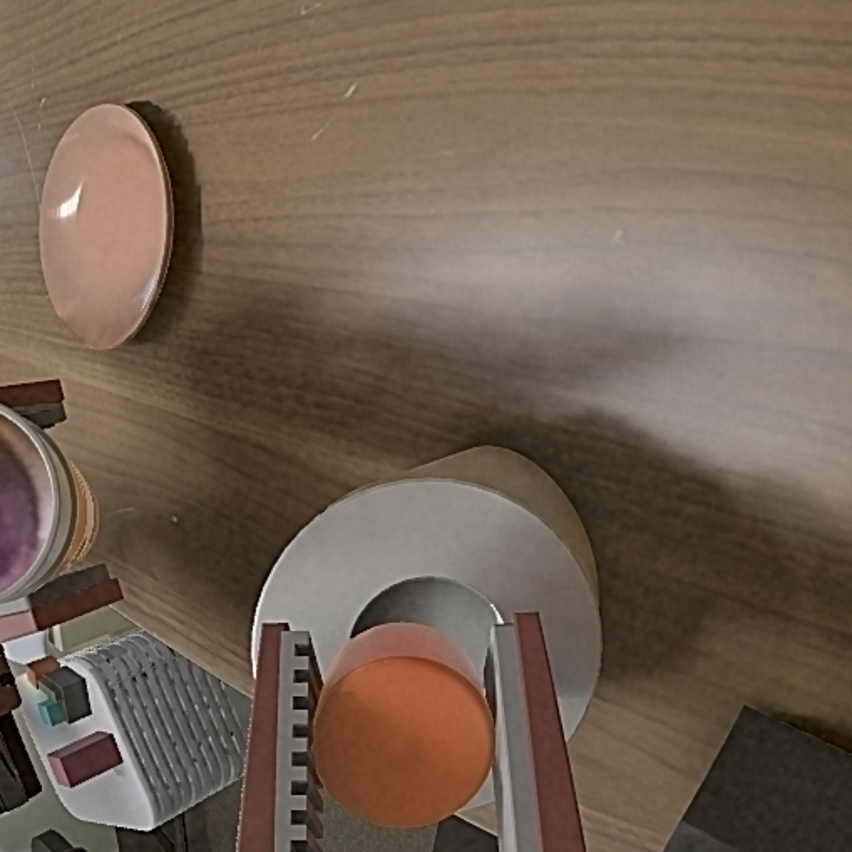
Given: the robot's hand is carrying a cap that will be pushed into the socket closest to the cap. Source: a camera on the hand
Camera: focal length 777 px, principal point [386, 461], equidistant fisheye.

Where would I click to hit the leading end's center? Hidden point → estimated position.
[401, 699]
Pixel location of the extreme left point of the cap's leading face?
[323, 708]
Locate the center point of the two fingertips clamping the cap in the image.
[401, 651]
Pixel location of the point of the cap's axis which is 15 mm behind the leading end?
[402, 726]
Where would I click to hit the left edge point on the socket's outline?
[348, 667]
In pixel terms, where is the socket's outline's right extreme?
[509, 644]
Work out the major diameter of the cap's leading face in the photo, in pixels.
158
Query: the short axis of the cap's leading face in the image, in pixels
148
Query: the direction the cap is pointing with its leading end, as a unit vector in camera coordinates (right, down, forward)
[0.01, 0.01, 1.00]
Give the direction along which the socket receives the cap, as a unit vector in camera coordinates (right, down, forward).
[0.00, -0.01, 1.00]
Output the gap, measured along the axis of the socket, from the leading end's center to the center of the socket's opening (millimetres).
17
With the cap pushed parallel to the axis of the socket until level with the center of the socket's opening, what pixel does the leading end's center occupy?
[399, 671]
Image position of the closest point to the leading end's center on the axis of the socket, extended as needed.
[434, 681]
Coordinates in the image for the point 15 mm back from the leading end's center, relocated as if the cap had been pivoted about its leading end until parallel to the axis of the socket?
[403, 728]
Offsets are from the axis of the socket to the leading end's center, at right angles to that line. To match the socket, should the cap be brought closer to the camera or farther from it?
Closer
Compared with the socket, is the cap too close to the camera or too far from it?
Too far
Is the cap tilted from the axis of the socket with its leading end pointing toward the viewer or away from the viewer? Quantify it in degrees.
1.4° away
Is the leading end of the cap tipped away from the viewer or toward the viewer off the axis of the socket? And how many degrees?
1.4° away
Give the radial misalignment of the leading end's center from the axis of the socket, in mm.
6
